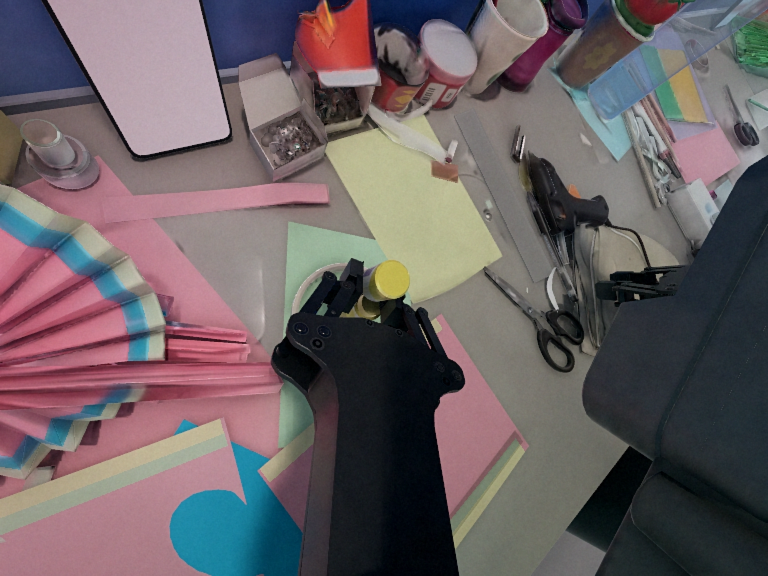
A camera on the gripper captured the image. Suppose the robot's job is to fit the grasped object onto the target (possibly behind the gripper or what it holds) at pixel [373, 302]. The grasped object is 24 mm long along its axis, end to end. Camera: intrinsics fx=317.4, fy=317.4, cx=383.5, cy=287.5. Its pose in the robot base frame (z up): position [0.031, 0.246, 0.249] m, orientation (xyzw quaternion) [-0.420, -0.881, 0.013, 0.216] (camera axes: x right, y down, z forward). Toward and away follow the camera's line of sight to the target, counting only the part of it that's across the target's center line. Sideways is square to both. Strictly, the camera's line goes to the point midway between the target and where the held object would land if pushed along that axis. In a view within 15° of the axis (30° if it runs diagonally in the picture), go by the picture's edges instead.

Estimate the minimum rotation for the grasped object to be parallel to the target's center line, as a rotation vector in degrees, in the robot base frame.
[6, -3, 0]
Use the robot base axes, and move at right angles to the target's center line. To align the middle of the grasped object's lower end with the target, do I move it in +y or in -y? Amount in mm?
+y, 9 mm
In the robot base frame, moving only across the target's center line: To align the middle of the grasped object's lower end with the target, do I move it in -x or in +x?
+x
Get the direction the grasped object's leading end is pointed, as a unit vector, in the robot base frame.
[-0.04, -0.10, -0.99]
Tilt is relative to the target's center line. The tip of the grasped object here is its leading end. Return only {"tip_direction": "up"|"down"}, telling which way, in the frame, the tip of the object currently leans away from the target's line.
{"tip_direction": "up"}
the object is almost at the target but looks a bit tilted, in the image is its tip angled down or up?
its tip is angled up.
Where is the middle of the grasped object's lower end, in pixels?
[376, 284]
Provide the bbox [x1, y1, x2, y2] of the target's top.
[361, 290, 385, 315]
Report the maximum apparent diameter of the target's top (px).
25 px
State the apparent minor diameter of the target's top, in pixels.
23 px
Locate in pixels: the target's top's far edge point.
[384, 297]
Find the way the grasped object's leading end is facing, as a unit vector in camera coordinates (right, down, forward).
[-0.42, 0.11, 0.90]
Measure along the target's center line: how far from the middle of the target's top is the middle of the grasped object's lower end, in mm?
16 mm
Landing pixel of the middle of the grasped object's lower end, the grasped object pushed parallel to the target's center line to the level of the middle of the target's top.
[367, 289]
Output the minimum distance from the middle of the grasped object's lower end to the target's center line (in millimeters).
9 mm
